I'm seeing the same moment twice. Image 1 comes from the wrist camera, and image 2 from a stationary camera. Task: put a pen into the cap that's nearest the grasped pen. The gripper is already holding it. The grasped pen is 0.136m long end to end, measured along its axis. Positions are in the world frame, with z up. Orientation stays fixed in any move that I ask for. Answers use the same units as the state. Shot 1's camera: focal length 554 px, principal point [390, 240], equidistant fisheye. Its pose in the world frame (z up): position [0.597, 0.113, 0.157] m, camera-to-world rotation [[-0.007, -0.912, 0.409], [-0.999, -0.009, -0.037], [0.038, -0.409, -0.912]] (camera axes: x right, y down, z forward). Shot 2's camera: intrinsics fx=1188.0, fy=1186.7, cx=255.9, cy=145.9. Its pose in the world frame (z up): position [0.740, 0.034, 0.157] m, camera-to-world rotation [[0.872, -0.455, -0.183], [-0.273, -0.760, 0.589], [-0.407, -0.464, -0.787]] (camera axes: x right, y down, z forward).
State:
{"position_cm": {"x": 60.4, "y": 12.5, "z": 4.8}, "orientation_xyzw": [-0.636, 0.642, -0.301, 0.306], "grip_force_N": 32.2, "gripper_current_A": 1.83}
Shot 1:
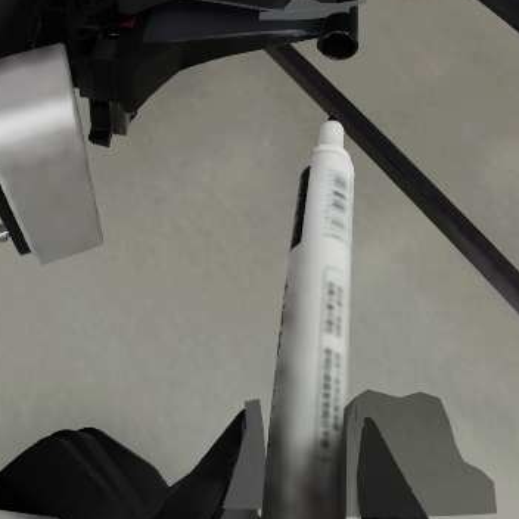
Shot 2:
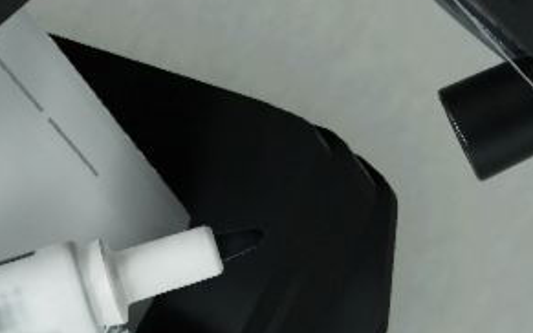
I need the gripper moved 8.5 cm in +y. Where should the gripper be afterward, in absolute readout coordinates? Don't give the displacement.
{"x": 60.4, "y": 21.0, "z": 4.8}

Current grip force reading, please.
32.2 N
